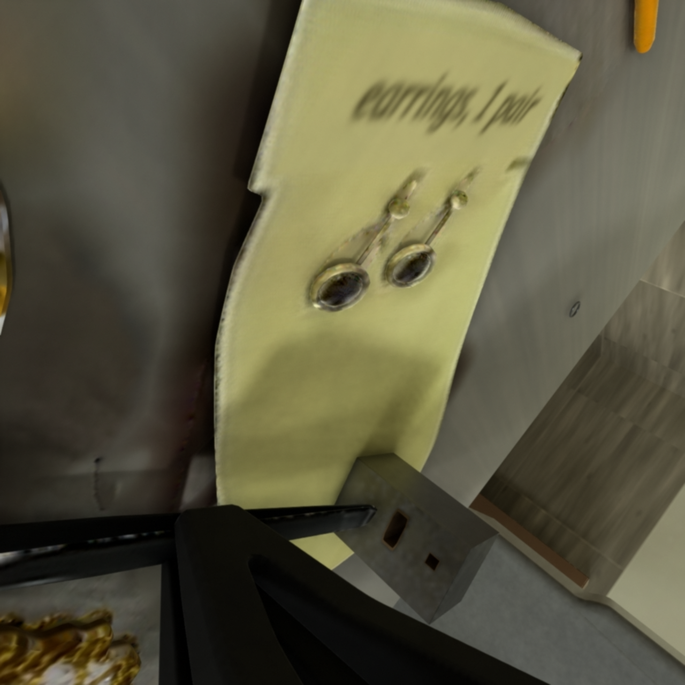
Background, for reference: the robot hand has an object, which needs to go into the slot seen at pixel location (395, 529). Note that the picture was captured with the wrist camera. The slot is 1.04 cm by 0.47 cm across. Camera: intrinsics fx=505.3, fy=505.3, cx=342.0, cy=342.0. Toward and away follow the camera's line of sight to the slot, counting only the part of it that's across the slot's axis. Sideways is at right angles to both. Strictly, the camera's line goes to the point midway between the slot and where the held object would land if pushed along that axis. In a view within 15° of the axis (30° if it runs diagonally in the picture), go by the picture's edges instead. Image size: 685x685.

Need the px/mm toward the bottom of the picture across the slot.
3.6
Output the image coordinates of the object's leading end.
(370, 515)
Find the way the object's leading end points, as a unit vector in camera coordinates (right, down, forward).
[0.61, 0.20, 0.77]
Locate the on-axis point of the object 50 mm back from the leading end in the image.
(239, 530)
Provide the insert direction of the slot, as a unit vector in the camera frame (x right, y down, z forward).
[0.61, 0.09, 0.79]
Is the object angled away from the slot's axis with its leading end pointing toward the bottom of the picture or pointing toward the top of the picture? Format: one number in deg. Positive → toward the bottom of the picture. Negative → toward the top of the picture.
6
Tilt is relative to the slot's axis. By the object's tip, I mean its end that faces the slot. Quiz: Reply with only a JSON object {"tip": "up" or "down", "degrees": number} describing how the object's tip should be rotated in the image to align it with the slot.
{"tip": "up", "degrees": 6}
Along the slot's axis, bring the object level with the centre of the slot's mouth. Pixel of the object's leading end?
(380, 512)
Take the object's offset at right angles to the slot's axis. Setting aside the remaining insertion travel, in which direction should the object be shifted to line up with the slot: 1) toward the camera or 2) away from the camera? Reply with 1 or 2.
1
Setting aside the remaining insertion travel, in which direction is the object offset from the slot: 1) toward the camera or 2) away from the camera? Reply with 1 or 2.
2
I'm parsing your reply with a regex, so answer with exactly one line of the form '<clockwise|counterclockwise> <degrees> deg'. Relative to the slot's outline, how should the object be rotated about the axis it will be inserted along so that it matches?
counterclockwise 8 deg
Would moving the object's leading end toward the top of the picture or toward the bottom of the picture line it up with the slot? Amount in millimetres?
Down, 6.0 mm
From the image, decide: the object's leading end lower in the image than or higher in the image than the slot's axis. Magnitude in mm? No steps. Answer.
Higher, 6.0 mm
